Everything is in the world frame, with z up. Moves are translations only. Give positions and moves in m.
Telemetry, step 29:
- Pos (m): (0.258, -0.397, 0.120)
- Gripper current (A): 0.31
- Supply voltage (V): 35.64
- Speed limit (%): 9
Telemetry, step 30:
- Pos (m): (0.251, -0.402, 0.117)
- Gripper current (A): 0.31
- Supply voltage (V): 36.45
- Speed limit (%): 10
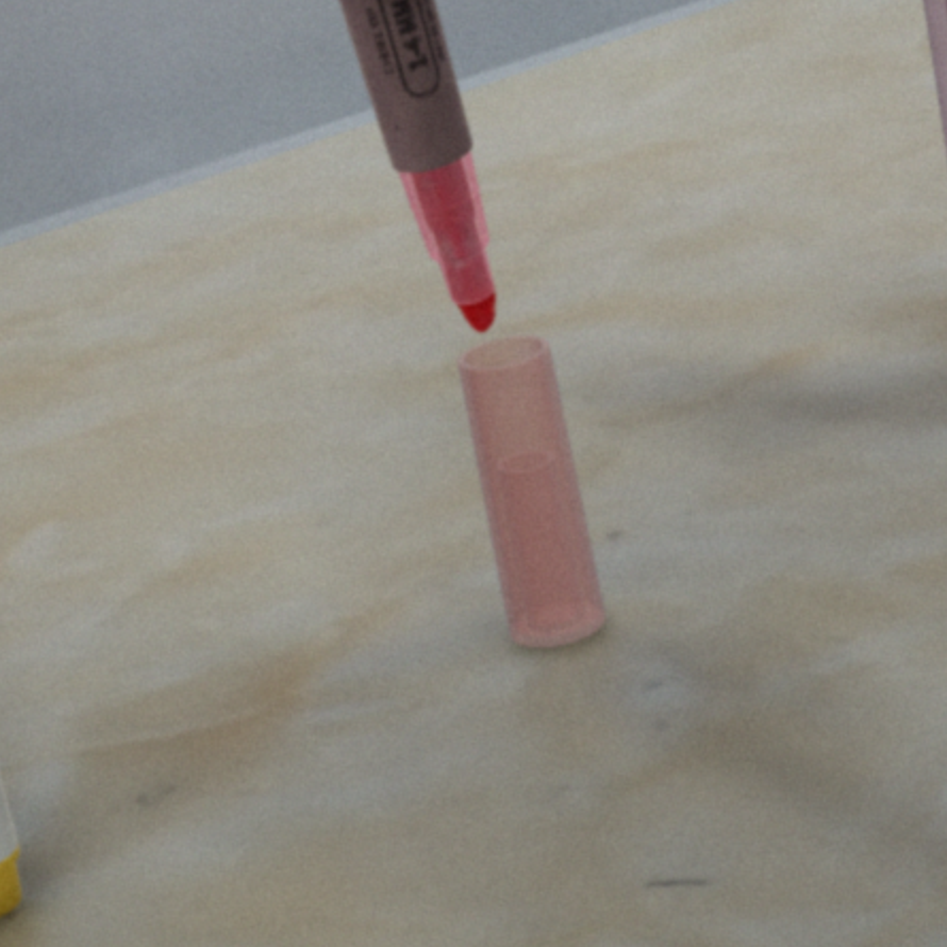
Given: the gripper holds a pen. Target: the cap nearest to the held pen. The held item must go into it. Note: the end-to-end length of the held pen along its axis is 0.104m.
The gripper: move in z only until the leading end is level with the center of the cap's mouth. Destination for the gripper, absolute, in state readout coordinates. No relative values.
(0.251, -0.402, 0.113)
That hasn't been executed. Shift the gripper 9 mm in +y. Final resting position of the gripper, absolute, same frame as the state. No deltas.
(0.251, -0.393, 0.117)
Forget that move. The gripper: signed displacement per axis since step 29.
(-0.007, -0.005, -0.003)
